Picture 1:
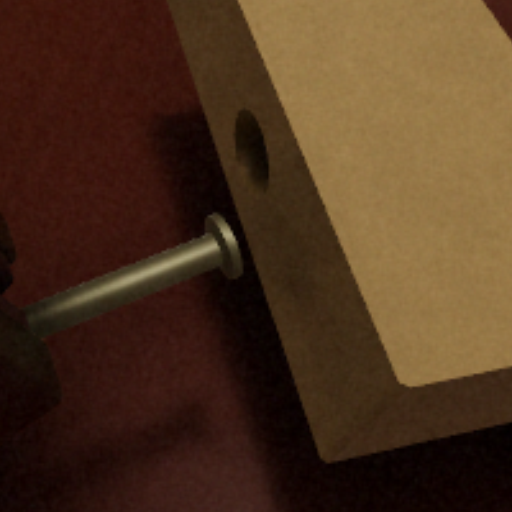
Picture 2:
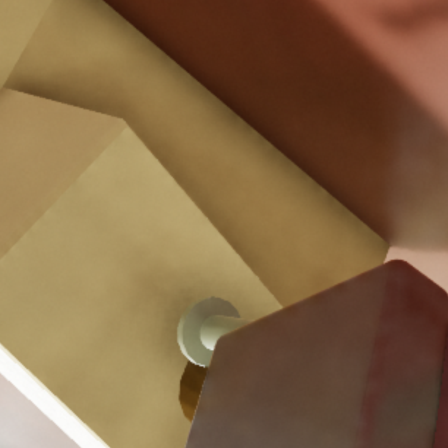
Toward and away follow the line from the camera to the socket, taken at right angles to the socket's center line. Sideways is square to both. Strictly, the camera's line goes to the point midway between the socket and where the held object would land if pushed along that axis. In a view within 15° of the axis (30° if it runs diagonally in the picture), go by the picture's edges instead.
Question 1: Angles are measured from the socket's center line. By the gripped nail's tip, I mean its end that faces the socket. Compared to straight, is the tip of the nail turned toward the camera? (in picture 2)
No
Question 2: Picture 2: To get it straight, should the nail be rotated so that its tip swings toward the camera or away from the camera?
Toward the camera
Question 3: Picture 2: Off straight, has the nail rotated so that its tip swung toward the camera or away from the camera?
Away from the camera
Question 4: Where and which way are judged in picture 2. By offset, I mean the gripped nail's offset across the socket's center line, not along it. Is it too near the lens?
Yes
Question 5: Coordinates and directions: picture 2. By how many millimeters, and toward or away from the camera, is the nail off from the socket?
7.8 mm toward the camera.
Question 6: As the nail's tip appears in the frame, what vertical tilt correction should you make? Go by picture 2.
Tip tilted up
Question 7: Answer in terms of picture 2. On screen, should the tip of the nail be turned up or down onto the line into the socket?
up
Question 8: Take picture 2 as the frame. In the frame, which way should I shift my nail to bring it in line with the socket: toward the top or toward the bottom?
bottom
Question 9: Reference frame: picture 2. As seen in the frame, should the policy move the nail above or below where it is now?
Below
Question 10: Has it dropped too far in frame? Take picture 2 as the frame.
No
